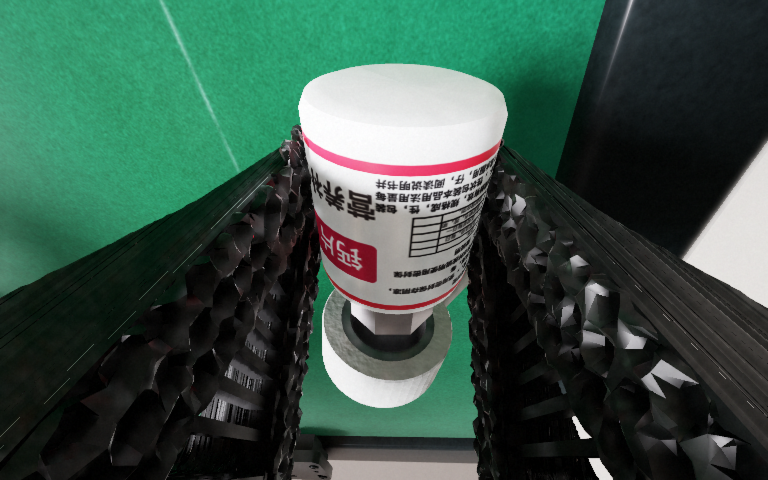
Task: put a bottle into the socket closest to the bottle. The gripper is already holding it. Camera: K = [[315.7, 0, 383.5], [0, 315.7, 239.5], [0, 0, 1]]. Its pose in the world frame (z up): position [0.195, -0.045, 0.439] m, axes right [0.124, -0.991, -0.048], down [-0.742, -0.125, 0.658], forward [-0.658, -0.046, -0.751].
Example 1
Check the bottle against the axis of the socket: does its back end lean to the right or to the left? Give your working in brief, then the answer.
Leading end at (391, 300)
50 mm back along its center line: (400, 135)
If it were straight, that would be at (428, 138)
The difference has a component of 27.4 px to the left
At about 5.25 px/mm, that's 27.4 / 5.25 = 5.2 mm
Its back end leans asin(5.2 / 50) = 6° that way, so its leading end points to the right
So: Left
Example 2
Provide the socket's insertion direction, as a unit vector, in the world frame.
[-1.00, 0.00, 0.00]
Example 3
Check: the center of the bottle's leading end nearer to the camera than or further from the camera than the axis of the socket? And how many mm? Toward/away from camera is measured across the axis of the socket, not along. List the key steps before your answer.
Leading end at (391, 300), socket at (388, 316)
Gap along the axis ≈ 14.6 mm
Pushed straight in, it lands at (385, 328)
Its miss has a component of 11.8 px nearer to the camera
Scale that way ≈ 2.57 px/mm
Offset = 11.8 / 2.57 = 4.6 mm
So: Nearer, 4.6 mm
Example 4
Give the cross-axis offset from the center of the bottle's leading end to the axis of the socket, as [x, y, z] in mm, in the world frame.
[0.0, -0.9, -4.5]
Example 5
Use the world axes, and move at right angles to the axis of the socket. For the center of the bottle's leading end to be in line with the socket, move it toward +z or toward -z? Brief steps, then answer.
Move to the right ≈ 0.2 mm, along [0.00, -0.99, 0.15]
Move further from the camera ≈ 4.6 mm, along [0.00, -0.15, -0.99]
z: 0.2 × 0.15 + 4.6 × -0.99 = -4.5 mm
So: -z
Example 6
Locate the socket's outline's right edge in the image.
(426, 326)
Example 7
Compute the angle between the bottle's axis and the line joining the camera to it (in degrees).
38 deg
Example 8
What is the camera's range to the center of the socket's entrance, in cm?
10.9 cm
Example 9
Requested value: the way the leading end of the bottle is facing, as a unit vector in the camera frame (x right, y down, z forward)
[-0.02, 0.75, 0.66]
